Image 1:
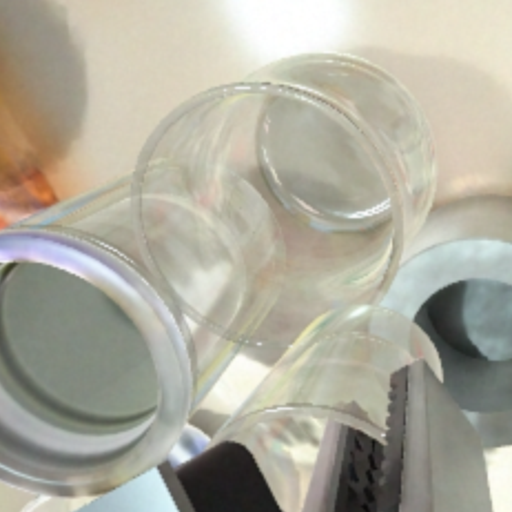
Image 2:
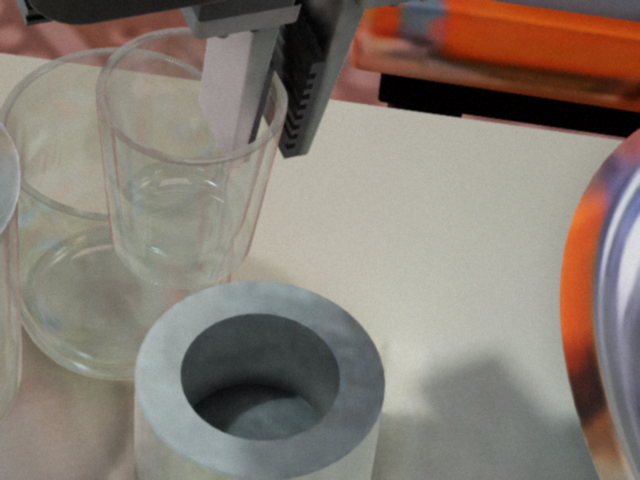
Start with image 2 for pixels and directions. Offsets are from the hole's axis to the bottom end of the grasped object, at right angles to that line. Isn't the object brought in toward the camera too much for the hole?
No

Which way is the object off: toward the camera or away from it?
Away from the camera, 15.6 mm.

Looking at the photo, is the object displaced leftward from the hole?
Yes

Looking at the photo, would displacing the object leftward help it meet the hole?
No

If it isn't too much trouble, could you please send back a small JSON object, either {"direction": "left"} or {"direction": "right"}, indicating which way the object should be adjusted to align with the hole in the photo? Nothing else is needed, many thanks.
{"direction": "right"}

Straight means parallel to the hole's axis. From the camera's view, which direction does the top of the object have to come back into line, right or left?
Left
